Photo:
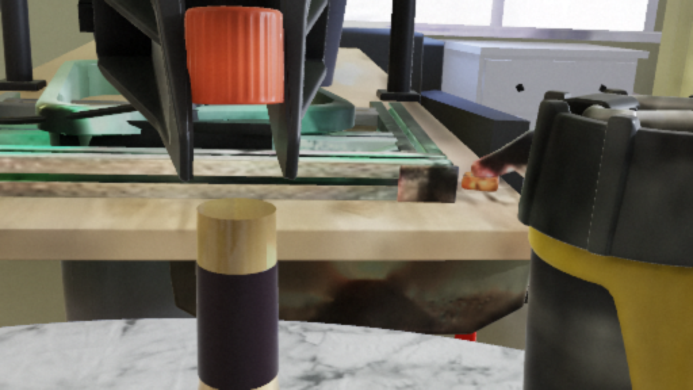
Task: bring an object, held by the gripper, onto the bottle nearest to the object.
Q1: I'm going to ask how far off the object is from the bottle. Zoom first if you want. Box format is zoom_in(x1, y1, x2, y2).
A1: zoom_in(60, 0, 390, 330)
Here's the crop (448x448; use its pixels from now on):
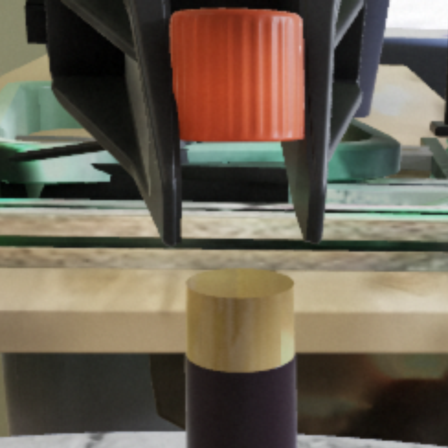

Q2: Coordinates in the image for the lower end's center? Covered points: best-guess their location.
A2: (239, 138)

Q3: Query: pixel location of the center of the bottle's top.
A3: (240, 282)

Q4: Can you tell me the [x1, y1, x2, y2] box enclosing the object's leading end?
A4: [173, 135, 304, 142]

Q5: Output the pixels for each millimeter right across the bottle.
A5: 5.3

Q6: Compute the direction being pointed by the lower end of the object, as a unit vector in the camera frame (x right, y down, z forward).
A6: [0.00, 0.98, 0.18]

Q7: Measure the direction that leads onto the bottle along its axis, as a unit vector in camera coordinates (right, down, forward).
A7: [-0.04, 0.96, 0.26]

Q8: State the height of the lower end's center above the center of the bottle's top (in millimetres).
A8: 27.7 mm

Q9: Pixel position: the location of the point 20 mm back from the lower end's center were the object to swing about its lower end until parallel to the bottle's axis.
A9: (239, 24)

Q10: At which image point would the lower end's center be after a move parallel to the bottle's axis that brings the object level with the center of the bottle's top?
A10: (239, 285)

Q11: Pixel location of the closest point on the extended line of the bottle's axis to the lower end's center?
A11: (239, 136)

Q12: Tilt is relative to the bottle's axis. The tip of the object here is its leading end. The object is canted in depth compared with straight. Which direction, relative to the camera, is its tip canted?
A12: Toward the camera

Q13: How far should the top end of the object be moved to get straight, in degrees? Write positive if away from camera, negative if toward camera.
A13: -5°
